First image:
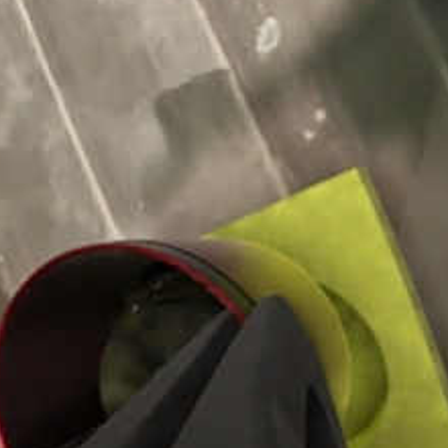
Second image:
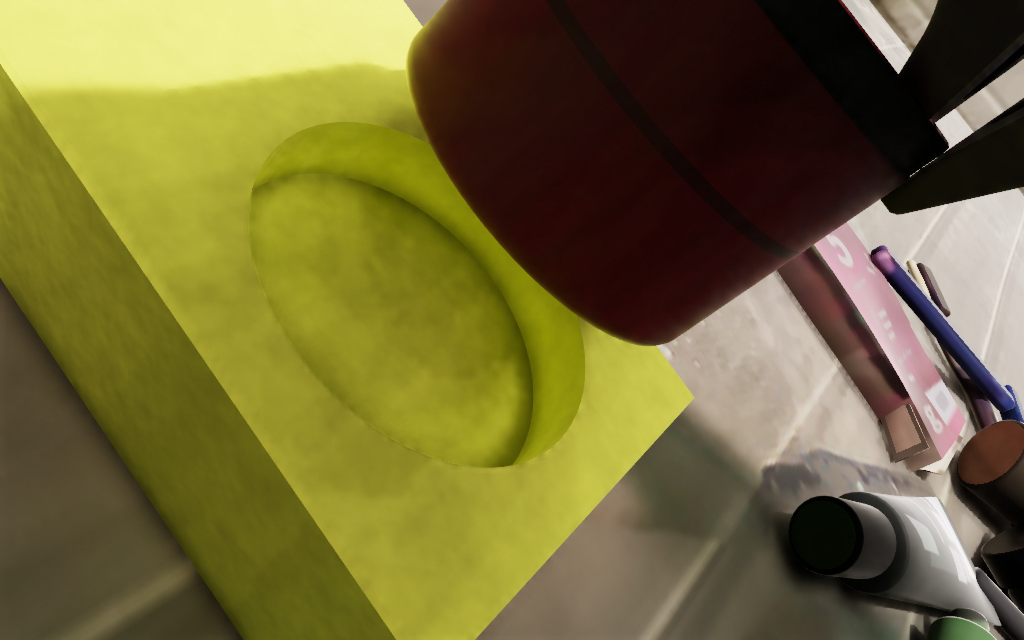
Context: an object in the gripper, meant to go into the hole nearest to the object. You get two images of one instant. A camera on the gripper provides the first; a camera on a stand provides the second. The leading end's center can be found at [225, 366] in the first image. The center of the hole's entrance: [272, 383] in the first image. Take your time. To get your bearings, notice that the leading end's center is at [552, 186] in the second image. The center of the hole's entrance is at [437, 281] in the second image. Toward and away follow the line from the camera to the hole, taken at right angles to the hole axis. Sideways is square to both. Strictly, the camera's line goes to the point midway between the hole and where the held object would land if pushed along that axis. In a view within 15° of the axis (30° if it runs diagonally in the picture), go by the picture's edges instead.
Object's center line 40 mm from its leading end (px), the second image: [746, 19]
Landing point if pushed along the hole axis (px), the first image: [248, 341]

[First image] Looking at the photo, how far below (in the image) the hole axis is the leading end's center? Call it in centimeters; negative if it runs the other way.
-1.25

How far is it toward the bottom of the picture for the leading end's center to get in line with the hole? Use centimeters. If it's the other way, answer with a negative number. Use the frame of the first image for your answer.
1.25

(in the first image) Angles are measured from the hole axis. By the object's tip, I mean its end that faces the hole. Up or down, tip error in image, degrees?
Down 8°

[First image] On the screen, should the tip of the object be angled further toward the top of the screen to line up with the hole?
Yes
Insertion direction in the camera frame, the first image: [0.35, -0.28, 0.90]

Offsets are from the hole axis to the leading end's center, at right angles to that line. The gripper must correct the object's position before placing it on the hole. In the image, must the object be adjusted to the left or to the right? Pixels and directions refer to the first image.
To the right

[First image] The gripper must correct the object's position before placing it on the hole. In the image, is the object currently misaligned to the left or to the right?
To the left

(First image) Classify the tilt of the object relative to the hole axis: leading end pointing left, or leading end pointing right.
Right

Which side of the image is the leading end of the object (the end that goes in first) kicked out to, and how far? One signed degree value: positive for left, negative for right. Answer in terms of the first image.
-4°
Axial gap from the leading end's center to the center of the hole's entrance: 2.06 cm
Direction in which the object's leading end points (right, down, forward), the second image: [-0.70, 0.55, 0.46]
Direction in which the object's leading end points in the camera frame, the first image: [0.41, -0.13, 0.90]
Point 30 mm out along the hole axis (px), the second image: [552, 175]
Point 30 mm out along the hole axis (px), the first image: [243, 431]
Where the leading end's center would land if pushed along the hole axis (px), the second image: [479, 252]

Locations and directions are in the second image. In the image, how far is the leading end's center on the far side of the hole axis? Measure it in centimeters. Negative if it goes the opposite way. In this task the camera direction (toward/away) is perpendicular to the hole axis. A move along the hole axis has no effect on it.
1.48

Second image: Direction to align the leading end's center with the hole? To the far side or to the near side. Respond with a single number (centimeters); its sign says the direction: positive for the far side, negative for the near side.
-1.48
